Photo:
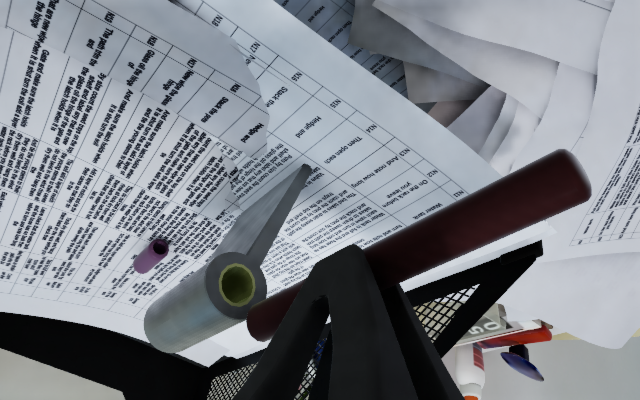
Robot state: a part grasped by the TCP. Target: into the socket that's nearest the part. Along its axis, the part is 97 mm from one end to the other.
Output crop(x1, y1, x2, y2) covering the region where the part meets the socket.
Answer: crop(120, 190, 330, 400)
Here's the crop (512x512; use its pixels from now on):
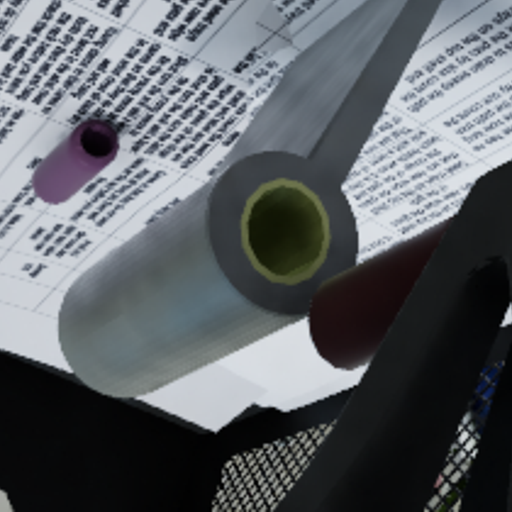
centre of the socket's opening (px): x=286, y=230
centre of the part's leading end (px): x=335, y=326
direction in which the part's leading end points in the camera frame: [-0.70, 0.44, 0.56]
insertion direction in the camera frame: [-0.60, 0.41, 0.69]
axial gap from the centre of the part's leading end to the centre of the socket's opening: 7.1 mm
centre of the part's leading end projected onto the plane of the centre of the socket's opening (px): x=306, y=340
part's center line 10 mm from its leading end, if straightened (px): x=379, y=306

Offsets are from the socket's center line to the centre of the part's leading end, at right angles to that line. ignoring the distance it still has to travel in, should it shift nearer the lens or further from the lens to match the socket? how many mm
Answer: further from the lens, 4.5 mm

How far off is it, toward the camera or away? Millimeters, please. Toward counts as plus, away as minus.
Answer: +4.5 mm

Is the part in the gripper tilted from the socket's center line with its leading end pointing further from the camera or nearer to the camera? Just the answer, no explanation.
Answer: nearer

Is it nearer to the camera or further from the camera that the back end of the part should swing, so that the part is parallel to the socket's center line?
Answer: nearer
